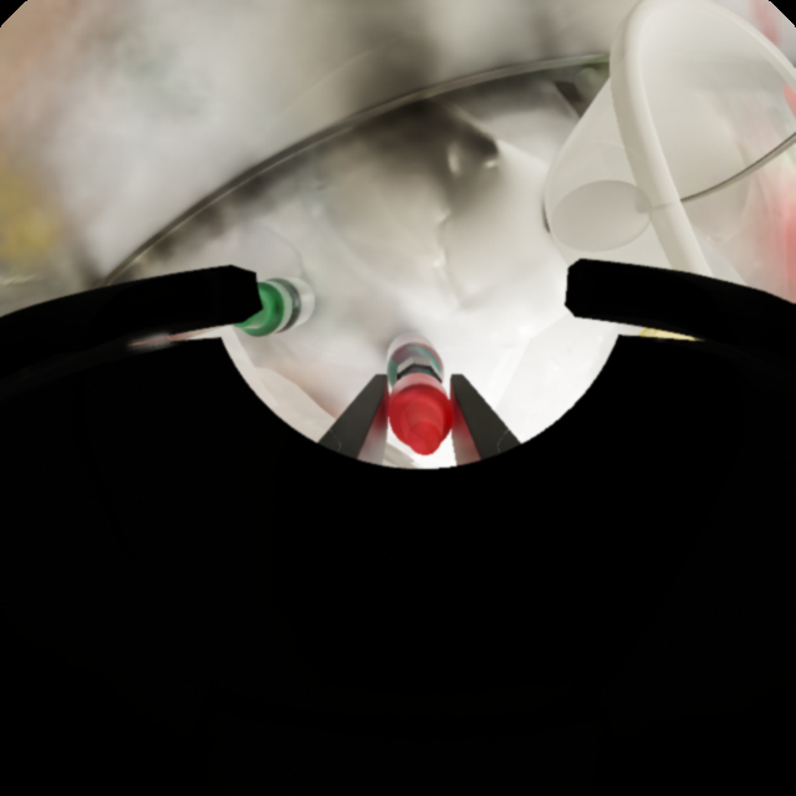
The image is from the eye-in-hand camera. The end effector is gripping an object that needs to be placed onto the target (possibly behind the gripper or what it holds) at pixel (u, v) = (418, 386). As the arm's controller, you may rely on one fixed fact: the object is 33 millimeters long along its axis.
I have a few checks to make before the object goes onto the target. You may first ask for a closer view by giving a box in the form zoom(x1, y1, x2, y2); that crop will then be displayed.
zoom(350, 320, 480, 450)
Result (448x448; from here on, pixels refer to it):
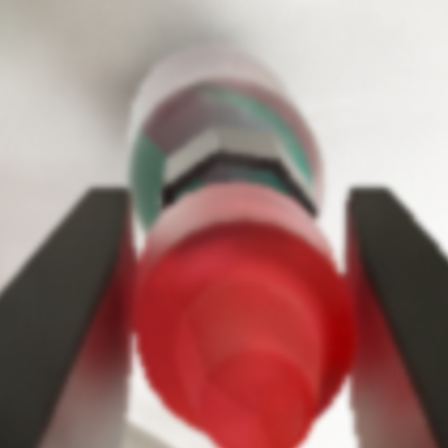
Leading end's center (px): [238, 285]
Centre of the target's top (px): [235, 230]
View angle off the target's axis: 16°
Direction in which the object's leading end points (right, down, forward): [0.04, -0.28, 0.96]
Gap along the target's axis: 2.2 mm
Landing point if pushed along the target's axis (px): [237, 278]
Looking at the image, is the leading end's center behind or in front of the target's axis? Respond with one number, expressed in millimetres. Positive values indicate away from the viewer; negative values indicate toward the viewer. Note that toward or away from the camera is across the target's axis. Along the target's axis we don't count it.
5.1
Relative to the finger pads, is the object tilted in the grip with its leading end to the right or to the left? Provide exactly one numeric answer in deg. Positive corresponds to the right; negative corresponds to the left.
-1
